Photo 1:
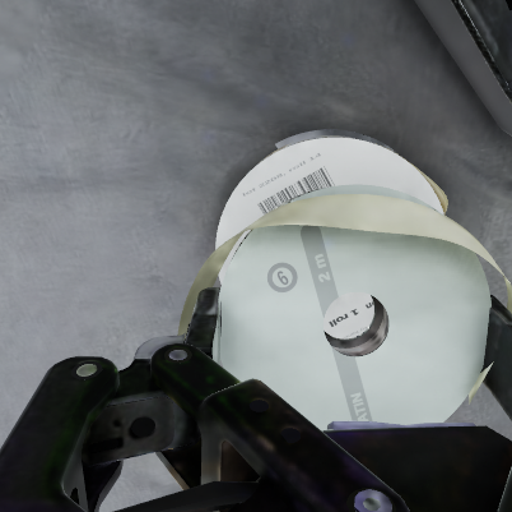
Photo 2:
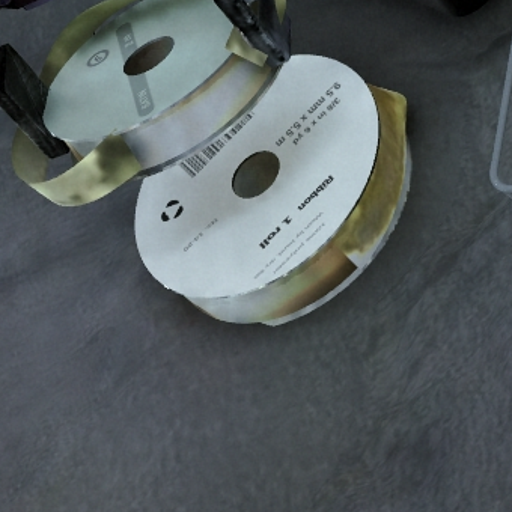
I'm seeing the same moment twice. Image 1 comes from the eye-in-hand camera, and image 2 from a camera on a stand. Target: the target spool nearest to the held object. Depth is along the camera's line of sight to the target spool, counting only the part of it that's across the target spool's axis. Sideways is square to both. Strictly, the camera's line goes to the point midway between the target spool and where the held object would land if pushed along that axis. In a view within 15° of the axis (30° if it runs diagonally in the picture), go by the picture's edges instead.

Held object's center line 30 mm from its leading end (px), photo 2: x=132, y=32
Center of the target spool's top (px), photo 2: x=254, y=174
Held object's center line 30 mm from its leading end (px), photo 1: x=362, y=333
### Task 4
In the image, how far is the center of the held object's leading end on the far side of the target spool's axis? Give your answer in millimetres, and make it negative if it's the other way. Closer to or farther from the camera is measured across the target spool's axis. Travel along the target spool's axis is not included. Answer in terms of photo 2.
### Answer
0.0
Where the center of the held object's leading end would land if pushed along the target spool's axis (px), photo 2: x=252, y=176
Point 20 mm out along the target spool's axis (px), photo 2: x=222, y=141
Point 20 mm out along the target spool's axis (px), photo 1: x=338, y=277
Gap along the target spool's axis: 45.9 mm
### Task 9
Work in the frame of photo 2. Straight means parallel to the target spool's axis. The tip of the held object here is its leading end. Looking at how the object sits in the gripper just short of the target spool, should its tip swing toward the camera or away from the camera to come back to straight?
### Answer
Its tip should swing 13.1° away from the camera.
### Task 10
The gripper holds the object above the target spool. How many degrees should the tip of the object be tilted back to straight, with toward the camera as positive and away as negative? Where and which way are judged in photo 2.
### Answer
-13.1°
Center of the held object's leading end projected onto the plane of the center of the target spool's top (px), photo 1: x=330, y=258
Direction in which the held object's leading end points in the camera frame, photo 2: [0.50, 0.73, 0.47]
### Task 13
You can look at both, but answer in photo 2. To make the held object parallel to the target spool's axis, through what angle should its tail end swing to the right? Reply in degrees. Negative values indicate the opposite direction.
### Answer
-8.4
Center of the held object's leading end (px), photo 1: x=345, y=309
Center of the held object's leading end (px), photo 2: x=179, y=100
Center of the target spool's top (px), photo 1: x=332, y=257
